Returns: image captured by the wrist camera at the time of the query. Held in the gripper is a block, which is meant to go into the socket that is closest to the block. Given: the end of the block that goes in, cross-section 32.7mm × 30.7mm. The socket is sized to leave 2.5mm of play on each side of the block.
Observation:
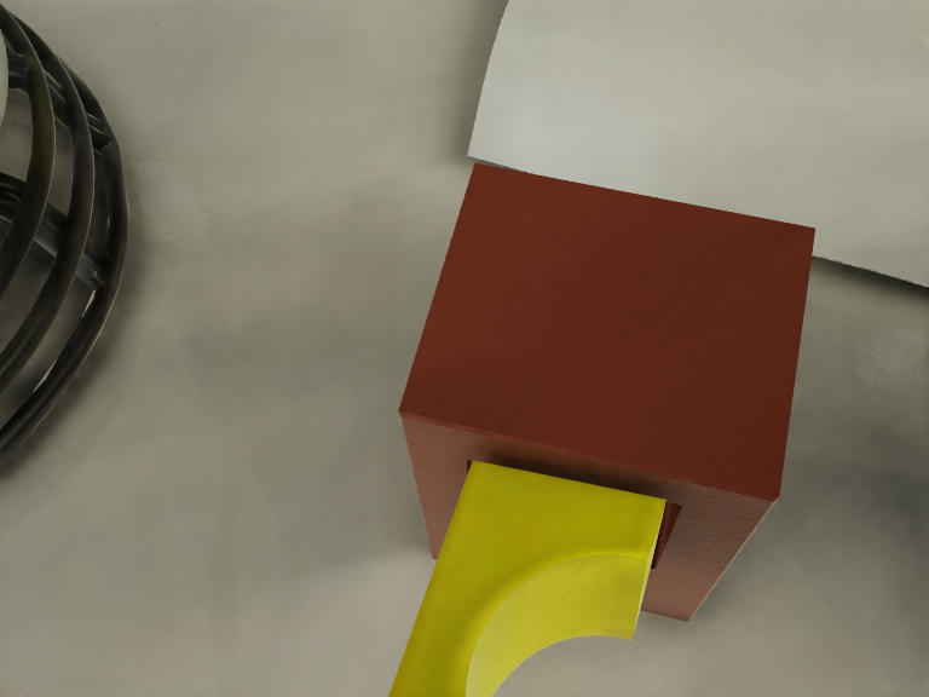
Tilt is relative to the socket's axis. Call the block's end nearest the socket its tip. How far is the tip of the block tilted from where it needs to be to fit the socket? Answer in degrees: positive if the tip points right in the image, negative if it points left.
+3°
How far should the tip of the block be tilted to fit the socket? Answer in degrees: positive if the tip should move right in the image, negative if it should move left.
-3°
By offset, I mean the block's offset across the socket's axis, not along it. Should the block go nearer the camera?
No
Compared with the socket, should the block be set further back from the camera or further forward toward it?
Further back
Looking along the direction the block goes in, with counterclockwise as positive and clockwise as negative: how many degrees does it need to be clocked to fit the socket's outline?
-2°
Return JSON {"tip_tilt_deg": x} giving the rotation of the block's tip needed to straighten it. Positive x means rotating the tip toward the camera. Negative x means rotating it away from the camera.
{"tip_tilt_deg": 9}
